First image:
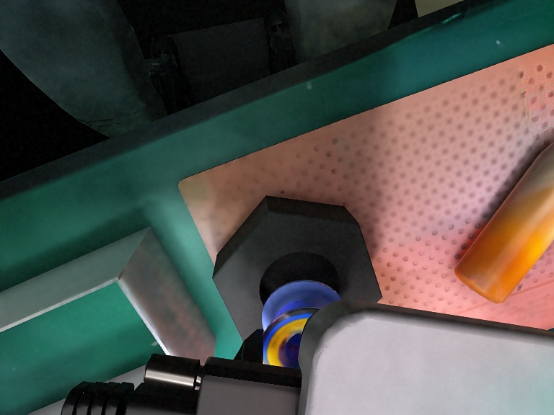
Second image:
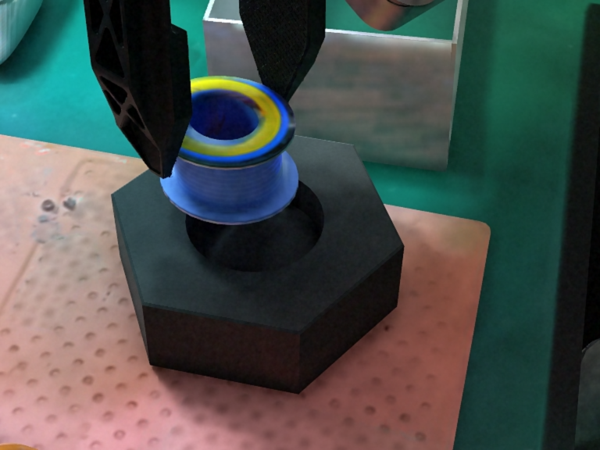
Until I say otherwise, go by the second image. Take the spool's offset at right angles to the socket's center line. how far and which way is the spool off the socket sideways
8 mm left
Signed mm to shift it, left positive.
-8 mm
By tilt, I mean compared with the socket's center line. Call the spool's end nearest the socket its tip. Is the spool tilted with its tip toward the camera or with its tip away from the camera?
It's tilted 5° with its tip toward the camera.
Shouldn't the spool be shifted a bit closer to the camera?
Yes
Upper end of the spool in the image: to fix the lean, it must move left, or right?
left
